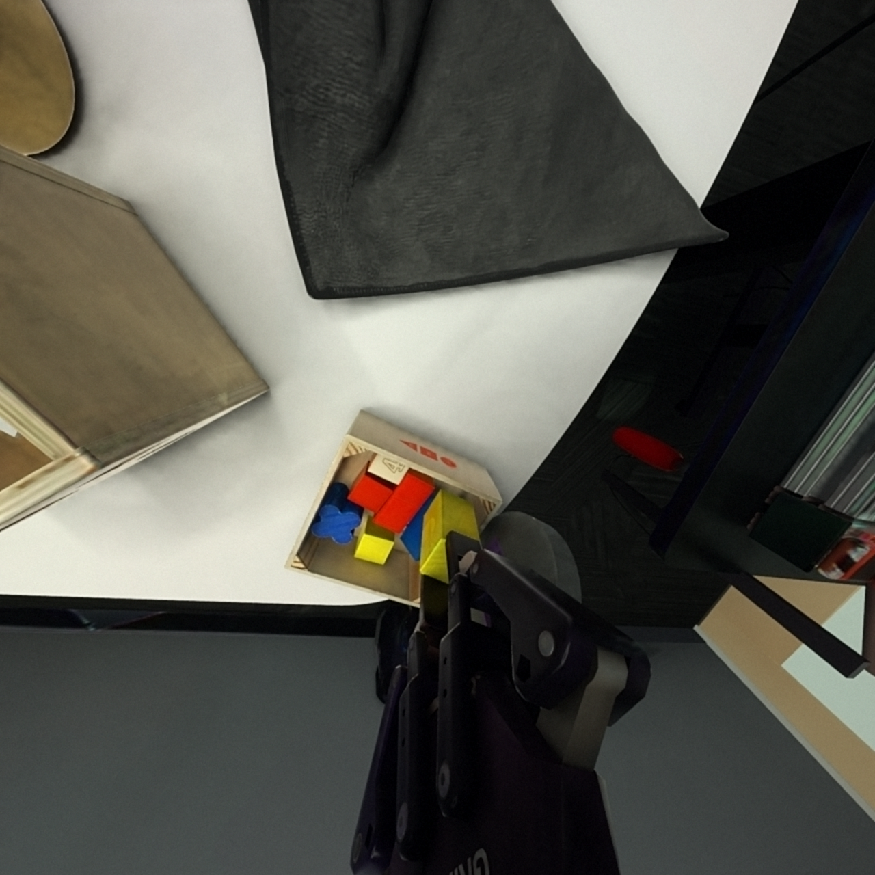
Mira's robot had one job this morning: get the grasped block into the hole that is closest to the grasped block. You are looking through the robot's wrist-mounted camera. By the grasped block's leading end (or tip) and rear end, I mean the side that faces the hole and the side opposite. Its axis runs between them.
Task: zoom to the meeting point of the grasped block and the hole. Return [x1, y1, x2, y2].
[420, 460, 670, 710]
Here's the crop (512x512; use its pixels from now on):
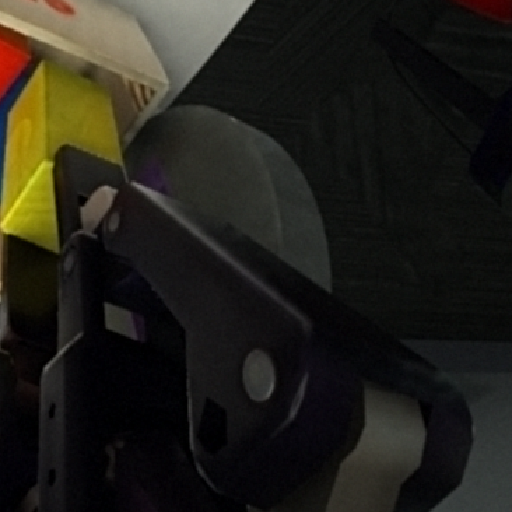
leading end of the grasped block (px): (97, 167)
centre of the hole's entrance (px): (152, 259)
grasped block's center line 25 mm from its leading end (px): (33, 137)
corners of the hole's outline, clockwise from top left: (155, 161), (214, 316), (148, 383), (108, 218)
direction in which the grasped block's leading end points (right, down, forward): [0.88, 0.45, 0.16]
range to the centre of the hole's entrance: 23.3 cm
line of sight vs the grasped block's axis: 67 degrees
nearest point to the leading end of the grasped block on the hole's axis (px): (74, 229)
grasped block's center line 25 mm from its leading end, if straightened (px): (35, 141)
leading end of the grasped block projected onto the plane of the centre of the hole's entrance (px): (171, 199)
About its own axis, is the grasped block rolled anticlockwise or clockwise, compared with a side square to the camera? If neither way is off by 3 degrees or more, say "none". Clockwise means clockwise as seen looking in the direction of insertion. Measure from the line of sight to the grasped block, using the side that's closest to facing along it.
clockwise
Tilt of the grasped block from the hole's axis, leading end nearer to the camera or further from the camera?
nearer
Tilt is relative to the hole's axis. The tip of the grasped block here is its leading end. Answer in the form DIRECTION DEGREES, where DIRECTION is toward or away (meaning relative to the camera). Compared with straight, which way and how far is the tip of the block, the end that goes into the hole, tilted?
toward 6
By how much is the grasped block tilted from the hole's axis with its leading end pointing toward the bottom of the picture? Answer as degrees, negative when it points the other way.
2
